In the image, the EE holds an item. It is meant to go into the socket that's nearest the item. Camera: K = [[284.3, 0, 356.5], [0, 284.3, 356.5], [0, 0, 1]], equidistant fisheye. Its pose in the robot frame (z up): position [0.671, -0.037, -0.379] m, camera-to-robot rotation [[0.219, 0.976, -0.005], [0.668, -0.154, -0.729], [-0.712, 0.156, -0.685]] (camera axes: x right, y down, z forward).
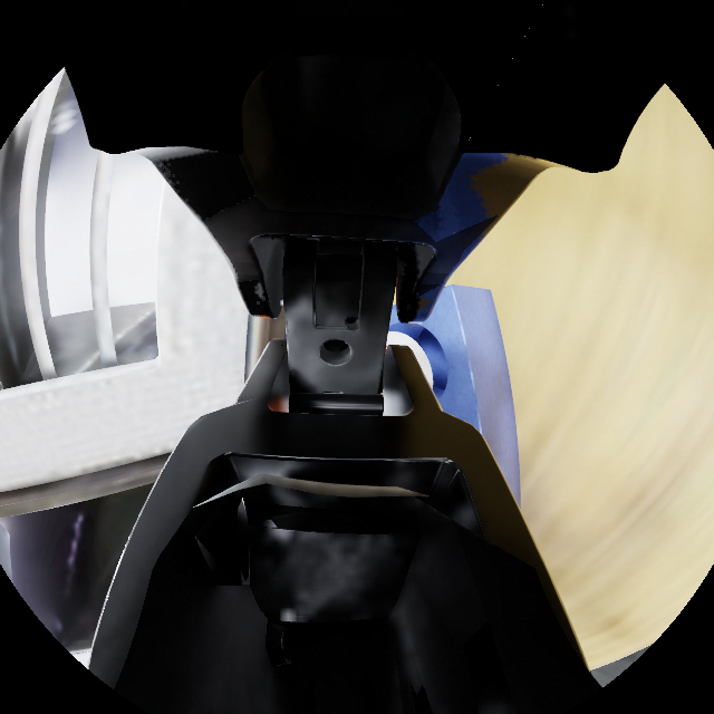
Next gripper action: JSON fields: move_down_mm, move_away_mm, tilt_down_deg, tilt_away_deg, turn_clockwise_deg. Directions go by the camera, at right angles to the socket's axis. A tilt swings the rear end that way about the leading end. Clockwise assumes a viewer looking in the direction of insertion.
{"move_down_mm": -1.8, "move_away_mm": 1.8, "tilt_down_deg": 1, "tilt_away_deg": -4, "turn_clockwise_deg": 0}

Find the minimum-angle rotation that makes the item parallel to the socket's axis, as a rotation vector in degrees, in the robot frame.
[-4, 0, 0]

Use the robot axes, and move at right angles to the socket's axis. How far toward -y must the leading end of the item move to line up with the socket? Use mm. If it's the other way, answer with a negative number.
2.0

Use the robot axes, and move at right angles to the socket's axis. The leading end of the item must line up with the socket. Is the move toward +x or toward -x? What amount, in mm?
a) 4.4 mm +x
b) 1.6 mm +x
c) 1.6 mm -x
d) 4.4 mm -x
c

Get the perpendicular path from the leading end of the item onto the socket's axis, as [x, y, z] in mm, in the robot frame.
[-1.6, -2.0, 0.0]

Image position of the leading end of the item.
[397, 375]

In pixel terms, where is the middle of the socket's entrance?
[407, 367]

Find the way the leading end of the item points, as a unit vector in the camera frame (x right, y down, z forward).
[0.76, -0.16, 0.63]

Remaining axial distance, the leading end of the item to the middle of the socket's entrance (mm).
9.8 mm

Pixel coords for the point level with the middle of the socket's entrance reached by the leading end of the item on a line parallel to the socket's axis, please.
[411, 370]
